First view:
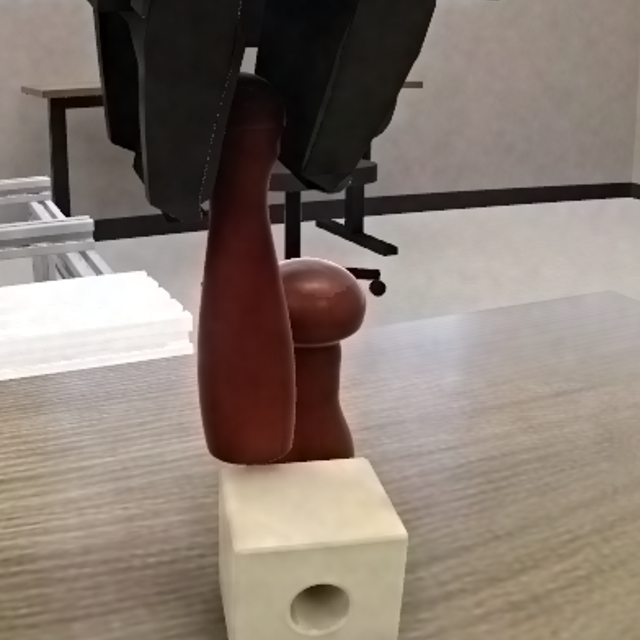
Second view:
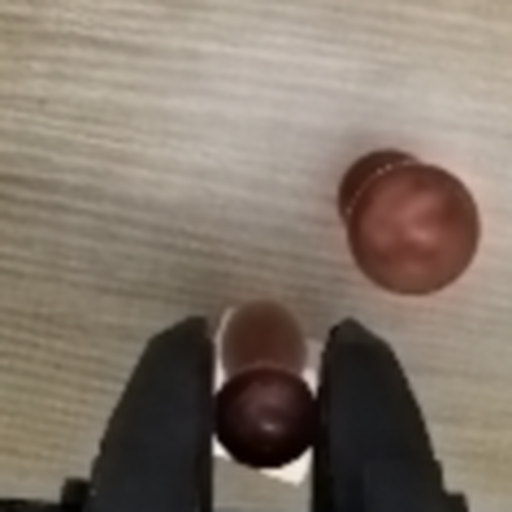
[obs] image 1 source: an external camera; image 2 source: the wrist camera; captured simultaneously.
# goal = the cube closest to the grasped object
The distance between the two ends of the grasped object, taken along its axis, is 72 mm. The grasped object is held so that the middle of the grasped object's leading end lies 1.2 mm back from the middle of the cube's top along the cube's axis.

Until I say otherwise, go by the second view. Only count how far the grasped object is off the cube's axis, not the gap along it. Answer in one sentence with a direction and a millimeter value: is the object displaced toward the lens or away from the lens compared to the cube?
It is displaced 20.2 mm toward the lens.
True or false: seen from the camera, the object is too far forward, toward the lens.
True
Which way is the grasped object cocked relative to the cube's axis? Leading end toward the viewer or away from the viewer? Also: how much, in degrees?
away, 2.8°
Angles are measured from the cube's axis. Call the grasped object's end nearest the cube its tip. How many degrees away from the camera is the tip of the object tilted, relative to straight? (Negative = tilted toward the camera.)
2.8°
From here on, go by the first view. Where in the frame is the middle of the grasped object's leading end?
x=249, y=447
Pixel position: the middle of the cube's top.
x=307, y=497
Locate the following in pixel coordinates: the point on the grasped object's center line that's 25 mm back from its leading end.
x=244, y=327
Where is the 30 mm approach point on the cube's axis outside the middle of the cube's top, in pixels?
x=311, y=341
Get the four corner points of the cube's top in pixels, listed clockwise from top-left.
x=218, y=465, x=368, y=454, x=410, y=532, x=233, y=549
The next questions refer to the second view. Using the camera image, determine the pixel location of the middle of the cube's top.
x=265, y=414
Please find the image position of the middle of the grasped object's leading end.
x=263, y=332
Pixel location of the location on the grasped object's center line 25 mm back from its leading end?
x=263, y=360
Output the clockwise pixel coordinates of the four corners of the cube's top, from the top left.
x=229, y=336, x=347, y=383, x=299, y=487, x=183, y=444
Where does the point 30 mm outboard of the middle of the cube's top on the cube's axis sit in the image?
x=267, y=463
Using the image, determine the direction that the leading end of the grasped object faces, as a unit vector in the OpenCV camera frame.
[-0.06, -0.15, 0.99]
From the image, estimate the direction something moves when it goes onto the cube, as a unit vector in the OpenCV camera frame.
[-0.07, -0.20, 0.98]
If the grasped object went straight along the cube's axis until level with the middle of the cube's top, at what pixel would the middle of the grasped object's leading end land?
x=263, y=331
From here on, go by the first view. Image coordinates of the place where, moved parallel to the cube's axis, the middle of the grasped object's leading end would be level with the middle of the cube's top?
x=249, y=453
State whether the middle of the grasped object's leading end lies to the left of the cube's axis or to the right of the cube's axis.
left
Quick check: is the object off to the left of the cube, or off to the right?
It's off to the left.
